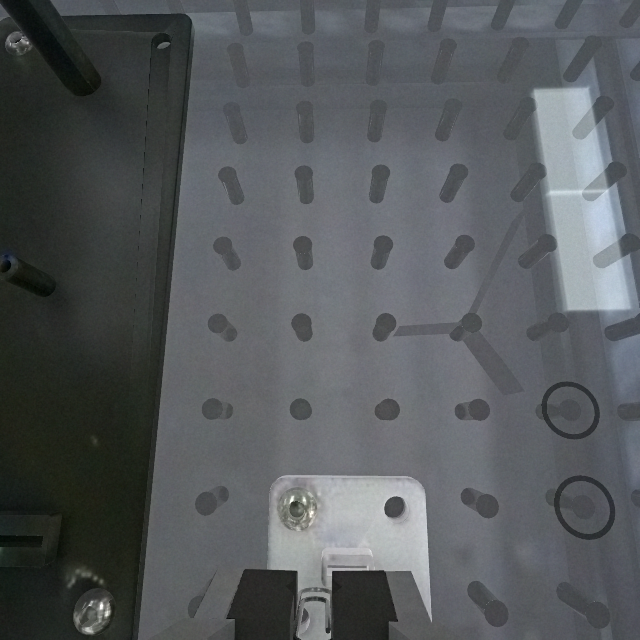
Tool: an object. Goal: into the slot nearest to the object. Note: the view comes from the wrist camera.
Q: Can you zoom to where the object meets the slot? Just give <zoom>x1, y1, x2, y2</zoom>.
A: <zoom>240, 460, 420, 640</zoom>
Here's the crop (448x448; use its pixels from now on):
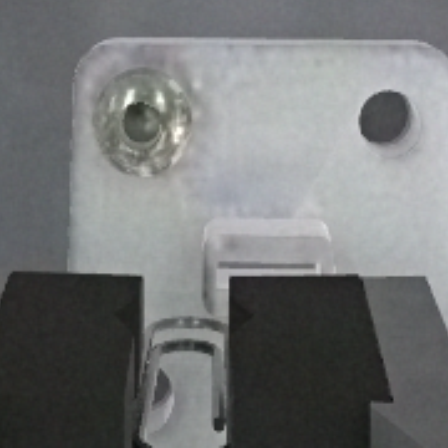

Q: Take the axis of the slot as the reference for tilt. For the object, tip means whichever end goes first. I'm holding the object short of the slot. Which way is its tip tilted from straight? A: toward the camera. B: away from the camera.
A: B

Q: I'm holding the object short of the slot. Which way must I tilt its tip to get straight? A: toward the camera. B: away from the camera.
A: A

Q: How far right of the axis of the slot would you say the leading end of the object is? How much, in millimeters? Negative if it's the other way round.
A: -7.3

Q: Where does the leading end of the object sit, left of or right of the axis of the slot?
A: left

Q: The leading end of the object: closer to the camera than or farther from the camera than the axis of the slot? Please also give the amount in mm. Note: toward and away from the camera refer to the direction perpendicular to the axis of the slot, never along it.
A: 2.5 mm farther

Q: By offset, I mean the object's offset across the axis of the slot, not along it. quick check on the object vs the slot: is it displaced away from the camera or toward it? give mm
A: away from the camera, 2.5 mm
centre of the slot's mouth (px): (268, 276)
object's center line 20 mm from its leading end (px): (183, 388)
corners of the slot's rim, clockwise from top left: (217, 262), (320, 263), (321, 290), (217, 289)
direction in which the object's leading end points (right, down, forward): [0.01, 0.35, 0.94]
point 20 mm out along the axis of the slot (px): (278, 362)
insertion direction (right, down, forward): [0.03, 0.24, 0.97]
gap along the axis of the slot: 4.0 mm
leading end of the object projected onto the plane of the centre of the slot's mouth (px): (191, 305)
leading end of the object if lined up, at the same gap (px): (270, 291)
